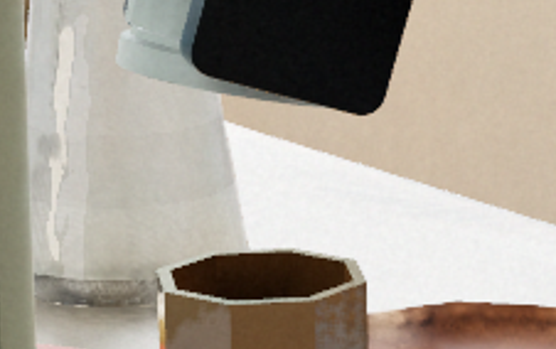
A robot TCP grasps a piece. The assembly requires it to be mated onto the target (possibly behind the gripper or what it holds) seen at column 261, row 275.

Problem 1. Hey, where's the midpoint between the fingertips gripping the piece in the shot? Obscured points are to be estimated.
(245, 71)
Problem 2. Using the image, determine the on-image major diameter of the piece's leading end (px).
268 px
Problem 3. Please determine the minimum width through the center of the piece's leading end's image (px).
27 px
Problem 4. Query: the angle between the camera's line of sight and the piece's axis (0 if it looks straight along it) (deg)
84°
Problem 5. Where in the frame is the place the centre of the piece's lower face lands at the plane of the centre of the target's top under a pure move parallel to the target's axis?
(252, 279)
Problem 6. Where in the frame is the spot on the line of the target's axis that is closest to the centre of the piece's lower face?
(257, 80)
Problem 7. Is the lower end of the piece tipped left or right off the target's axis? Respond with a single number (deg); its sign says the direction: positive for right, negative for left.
-10
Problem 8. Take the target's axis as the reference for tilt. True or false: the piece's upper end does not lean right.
false
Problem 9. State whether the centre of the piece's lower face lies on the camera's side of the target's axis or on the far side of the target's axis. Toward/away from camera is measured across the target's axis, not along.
camera's side
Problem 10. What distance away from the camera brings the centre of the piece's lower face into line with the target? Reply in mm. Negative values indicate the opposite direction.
+1.8
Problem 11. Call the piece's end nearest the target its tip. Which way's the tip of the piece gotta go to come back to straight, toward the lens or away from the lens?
Away
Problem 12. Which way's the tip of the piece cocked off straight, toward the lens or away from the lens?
Toward
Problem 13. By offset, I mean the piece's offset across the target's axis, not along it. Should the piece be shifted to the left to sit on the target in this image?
No
